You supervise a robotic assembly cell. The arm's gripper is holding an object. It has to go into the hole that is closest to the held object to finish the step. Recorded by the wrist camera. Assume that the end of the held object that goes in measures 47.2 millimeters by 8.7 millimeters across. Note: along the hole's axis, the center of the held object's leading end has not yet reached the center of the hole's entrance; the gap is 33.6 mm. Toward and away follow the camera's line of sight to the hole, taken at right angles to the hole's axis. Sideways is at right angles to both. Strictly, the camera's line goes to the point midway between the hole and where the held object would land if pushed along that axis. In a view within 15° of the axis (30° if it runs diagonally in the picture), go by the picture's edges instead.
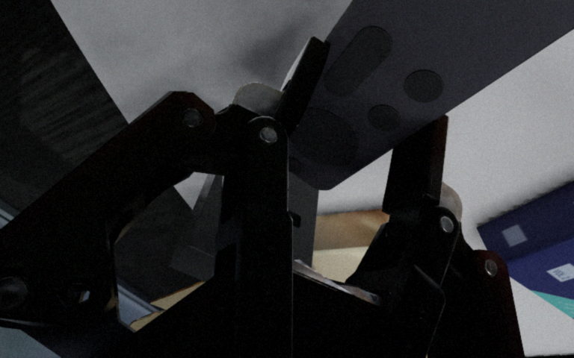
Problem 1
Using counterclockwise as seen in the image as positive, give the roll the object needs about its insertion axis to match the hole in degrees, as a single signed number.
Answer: 11
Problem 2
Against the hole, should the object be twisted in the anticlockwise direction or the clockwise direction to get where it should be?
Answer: anticlockwise
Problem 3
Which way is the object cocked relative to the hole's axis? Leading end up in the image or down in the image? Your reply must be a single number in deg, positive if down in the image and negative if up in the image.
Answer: -1
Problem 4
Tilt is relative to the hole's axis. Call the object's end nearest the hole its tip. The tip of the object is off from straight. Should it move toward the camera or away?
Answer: toward
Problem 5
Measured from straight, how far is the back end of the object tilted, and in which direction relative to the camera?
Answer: 17°, toward the camera
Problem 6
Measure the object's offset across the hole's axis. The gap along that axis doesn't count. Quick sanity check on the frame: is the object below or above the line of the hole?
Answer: Above
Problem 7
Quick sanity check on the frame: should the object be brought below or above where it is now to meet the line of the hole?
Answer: Below
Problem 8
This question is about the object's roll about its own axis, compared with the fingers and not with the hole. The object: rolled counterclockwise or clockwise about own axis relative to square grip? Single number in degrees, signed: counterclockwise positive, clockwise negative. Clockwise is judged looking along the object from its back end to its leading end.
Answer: -11
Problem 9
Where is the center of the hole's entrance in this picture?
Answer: (267, 205)
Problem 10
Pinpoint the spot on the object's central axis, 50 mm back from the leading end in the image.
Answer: (340, 117)
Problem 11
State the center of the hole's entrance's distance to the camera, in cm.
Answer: 20.6 cm
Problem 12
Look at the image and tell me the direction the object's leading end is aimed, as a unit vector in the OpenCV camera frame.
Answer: [-0.40, 0.37, 0.84]
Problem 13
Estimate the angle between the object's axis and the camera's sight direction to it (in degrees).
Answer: 35°
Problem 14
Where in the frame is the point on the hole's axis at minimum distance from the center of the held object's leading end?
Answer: (299, 175)
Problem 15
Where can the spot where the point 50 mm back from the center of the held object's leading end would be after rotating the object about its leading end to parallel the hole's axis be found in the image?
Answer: (353, 102)
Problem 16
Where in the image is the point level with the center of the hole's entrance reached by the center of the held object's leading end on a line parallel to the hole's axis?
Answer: (259, 197)
